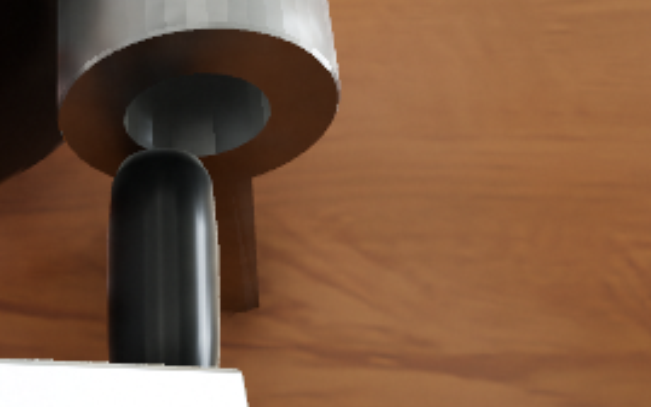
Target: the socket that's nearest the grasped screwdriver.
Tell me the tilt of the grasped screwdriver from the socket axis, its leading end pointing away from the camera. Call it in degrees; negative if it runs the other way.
-2.2

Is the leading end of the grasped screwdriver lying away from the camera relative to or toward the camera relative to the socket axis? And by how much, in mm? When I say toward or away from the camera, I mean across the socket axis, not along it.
away, 8.6 mm

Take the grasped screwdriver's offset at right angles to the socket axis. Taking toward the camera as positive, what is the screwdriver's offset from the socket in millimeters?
-8.6 mm

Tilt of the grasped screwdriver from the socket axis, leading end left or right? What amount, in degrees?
right, 2.2°

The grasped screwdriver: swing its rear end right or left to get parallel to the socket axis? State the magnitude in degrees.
right, 2.2°

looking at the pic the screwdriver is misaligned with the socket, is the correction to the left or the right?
to the right
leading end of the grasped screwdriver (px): (161, 161)
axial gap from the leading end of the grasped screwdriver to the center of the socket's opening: 1.2 mm
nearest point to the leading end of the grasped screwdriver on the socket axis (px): (197, 125)
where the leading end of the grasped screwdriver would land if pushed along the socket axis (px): (160, 154)
